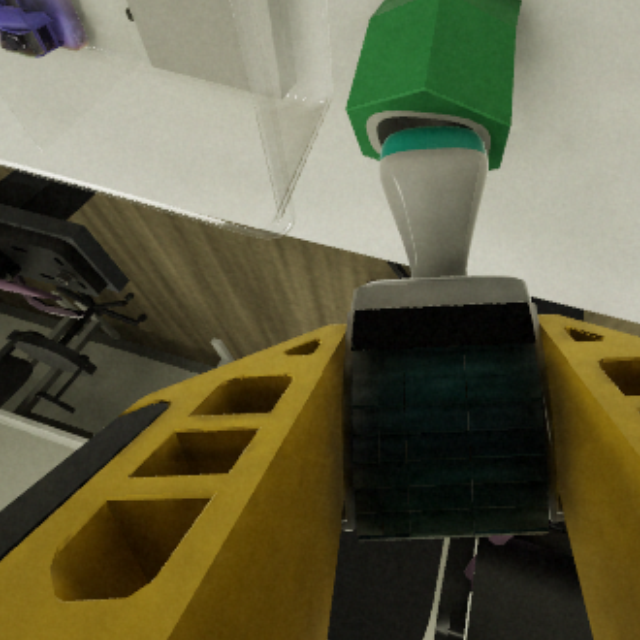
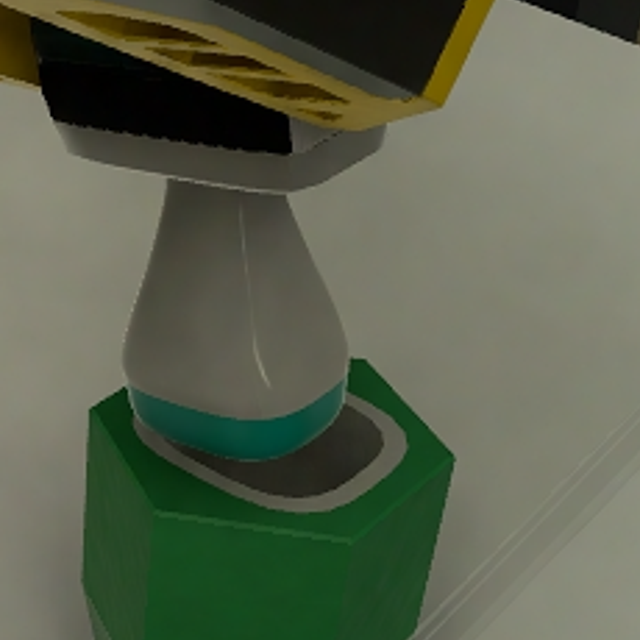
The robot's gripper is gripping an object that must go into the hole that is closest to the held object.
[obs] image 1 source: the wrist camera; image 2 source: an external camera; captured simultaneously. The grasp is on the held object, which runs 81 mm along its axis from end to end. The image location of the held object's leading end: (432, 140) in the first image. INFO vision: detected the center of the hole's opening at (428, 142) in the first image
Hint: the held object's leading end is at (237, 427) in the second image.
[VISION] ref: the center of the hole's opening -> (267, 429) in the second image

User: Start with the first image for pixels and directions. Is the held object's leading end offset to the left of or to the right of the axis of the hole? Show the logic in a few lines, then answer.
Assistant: Leading end at (432, 140), hole at (428, 142)
Gap along the axis ≈ 2.2 mm
Pushed straight in, it lands at (433, 133)
Its miss has a component of 3.6 px to the right
Scale that way ≈ 3.65 px/mm
Offset = 3.6 / 3.65 = 1.0 mm
=> right
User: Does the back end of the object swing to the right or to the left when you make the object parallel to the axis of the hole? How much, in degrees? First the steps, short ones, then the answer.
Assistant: Leading end at (432, 140)
50 mm back along its center line: (443, 346)
If it were straight, that would be at (401, 344)
The difference has a component of 41.0 px to the right
At about 4.75 px/mm, that's 41.0 / 4.75 = 8.6 mm
Its back end leans asin(8.6 / 50) = 10° that way, so its leading end points to the left
=> 10 deg left
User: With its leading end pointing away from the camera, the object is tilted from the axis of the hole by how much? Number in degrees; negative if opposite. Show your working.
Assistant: If it were straight, the object would be seen about 61° from end-on
It's seen about 60° from end-on
Its back end leans 61 - 60 = 1° nearer to the camera, so its leading end points further from the camera
=> 1
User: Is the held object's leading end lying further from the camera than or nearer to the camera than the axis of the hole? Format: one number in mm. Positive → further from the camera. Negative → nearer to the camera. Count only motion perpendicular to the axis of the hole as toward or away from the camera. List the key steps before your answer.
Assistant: The first image: leading end at (432, 140), hole at (428, 142)
The second image: leading end at (237, 427), hole at (267, 429)
Let g be the gap along the axis, d the offset away from the first image's camera, and s the offset to the right in the first image
s ≈ 1.0 mm
In the first image it looks -0.6 mm out along the axis: 0.87 g + 0.49 d = -0.6
In the second image it looks -4.0 mm across the axis (right is positive): 0.6 d - 0.8 s = -4.0
Solving: g = 2.3 mm, d = -5.3 mm
=> -5.3
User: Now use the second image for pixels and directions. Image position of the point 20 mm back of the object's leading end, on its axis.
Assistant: (228, 290)
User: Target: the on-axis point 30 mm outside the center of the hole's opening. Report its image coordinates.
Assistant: (294, 231)
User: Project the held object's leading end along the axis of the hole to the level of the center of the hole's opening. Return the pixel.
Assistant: (235, 441)
